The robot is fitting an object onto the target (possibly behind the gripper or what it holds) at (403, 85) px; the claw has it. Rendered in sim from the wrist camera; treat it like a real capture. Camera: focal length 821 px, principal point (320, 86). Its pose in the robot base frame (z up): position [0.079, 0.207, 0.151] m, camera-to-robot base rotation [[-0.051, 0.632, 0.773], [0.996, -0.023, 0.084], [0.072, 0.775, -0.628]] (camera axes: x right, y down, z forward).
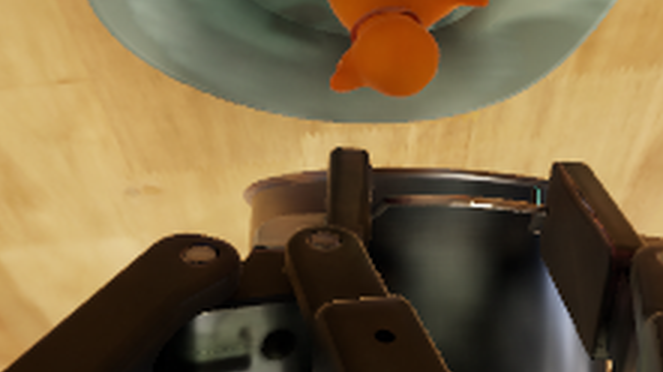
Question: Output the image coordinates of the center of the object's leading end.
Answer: (422, 202)
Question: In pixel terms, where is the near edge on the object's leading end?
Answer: (400, 164)
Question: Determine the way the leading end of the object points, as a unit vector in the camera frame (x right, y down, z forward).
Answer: [0.05, -0.95, 0.30]
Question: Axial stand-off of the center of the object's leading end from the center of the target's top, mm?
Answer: 33 mm
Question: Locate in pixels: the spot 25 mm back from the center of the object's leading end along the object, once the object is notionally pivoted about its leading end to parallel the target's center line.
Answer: (437, 289)
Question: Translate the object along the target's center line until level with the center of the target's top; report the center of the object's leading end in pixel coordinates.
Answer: (405, 104)
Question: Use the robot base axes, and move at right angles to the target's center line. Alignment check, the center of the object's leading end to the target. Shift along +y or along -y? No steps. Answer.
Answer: -y
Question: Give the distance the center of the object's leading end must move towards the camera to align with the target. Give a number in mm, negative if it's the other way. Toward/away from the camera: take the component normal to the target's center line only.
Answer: 9
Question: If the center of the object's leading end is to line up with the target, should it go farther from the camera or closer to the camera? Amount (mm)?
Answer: closer, 9 mm
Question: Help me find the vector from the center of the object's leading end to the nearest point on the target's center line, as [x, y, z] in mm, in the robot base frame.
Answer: [-8.7, -1.7, 0.0]
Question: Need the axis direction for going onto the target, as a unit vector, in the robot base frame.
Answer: [0.00, 0.00, -1.00]
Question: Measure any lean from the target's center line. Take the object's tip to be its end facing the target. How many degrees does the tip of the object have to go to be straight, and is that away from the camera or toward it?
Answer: 20.4°, away from the camera
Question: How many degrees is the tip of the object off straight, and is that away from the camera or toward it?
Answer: 20.4°, toward the camera
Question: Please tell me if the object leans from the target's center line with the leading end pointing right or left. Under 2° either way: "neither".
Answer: right
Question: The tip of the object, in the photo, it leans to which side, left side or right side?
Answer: right
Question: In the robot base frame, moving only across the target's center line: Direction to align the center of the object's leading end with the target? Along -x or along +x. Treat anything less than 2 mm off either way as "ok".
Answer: -x
